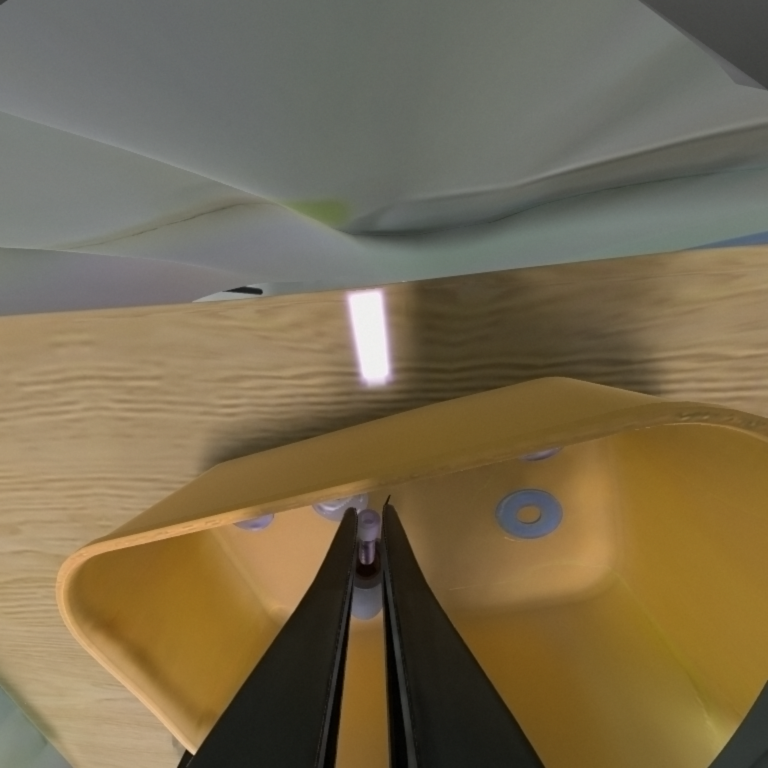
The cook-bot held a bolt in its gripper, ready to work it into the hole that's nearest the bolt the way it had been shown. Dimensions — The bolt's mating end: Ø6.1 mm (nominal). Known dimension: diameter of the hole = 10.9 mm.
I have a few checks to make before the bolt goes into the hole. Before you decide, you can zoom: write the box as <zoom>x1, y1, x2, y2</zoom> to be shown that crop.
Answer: <zoom>320, 500, 420, 600</zoom>
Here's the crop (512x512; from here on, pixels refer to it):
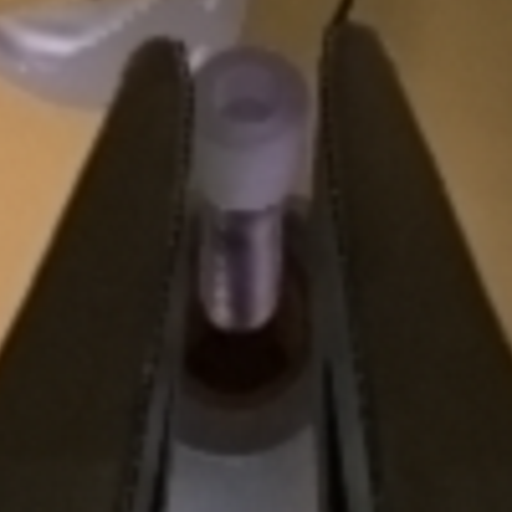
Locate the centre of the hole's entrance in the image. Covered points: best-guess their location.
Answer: x=237, y=316
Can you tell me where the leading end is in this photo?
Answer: x=239, y=295
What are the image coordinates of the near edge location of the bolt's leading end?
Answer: x=238, y=335
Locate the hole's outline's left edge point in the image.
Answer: x=170, y=316
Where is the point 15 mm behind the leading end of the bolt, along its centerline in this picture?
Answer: x=244, y=164
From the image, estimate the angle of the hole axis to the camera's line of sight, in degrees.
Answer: 25
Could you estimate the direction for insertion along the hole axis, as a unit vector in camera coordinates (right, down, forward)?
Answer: [-0.05, 0.87, 0.49]
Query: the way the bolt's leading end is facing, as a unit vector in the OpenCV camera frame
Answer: [-0.05, 0.93, 0.36]
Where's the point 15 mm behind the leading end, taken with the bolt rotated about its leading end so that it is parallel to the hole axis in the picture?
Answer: x=243, y=191
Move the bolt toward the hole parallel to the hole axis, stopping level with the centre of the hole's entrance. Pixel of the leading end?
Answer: x=238, y=317
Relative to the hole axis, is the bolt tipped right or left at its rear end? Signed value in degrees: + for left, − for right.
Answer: 0
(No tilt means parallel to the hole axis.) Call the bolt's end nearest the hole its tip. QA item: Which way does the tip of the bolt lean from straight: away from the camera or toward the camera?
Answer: The tip leans 8° toward the camera.
